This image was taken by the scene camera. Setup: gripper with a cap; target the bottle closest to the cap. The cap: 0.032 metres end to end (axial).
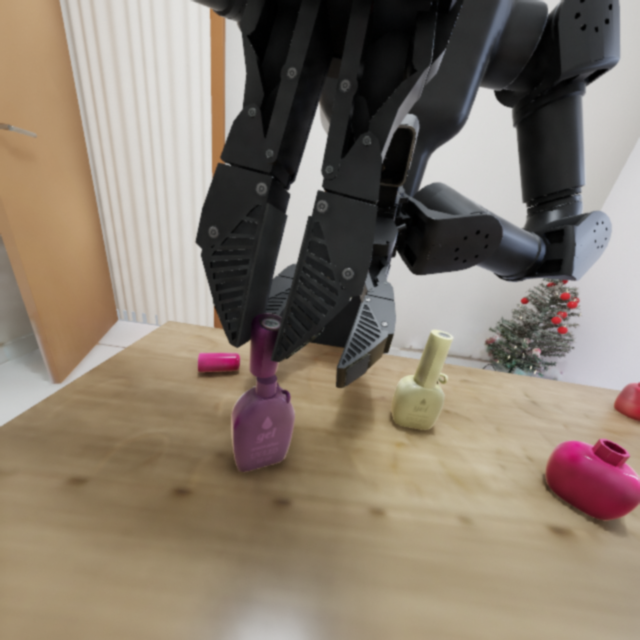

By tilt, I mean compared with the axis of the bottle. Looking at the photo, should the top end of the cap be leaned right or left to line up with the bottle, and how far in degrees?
Left, 3°

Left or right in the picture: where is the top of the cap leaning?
Right

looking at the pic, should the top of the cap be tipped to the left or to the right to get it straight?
left

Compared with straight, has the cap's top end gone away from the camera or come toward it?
Toward

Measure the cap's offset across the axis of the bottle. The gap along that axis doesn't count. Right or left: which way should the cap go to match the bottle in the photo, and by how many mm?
Right, 2 mm

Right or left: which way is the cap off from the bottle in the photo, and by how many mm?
Left, 2 mm

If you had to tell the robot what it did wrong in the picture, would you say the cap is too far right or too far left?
I'd say it's too far left.
